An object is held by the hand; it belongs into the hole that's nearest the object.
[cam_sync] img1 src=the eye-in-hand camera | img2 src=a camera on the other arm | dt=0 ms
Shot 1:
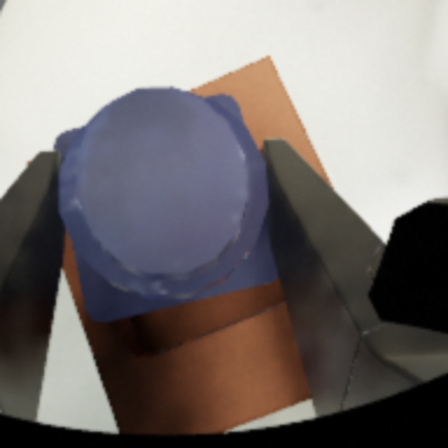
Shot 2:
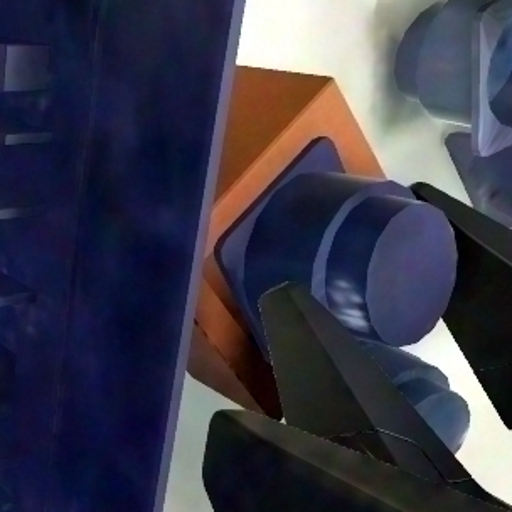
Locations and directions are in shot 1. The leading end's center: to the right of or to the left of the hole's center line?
left
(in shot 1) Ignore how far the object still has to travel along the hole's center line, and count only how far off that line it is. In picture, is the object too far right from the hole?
No
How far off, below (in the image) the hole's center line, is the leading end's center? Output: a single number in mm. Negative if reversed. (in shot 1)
-6.1
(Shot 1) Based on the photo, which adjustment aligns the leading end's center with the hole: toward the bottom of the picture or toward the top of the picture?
down
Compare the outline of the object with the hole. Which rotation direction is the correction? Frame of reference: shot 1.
Counterclockwise
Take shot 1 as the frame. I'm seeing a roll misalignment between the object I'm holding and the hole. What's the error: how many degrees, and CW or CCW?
8° CW
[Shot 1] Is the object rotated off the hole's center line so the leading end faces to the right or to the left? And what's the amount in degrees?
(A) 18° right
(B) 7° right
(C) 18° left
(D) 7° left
D
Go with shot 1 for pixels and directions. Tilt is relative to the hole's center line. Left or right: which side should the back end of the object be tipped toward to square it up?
Left
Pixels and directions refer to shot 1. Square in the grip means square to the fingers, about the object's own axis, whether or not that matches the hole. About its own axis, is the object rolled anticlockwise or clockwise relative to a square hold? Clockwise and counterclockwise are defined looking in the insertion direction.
anticlockwise
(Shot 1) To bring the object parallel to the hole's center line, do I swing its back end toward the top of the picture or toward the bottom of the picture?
down
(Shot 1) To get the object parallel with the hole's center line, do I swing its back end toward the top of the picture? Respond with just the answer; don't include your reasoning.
no
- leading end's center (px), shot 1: (165, 204)
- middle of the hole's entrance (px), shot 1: (187, 234)
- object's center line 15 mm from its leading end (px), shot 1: (163, 191)
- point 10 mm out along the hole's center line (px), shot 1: (182, 230)
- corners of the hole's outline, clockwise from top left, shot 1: (69, 183), (238, 110), (320, 289), (134, 364)
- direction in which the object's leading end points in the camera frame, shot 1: [0.06, 0.26, 0.96]
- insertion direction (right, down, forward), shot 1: [0.18, 0.20, 0.96]
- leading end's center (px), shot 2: (294, 252)
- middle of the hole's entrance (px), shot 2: (292, 258)
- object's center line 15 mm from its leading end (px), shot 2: (352, 264)
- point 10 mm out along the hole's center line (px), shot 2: (324, 270)
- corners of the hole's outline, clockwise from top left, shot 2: (317, 139), (379, 249), (269, 366), (196, 268)
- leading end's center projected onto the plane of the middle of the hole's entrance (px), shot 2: (276, 246)
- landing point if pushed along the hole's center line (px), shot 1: (169, 207)
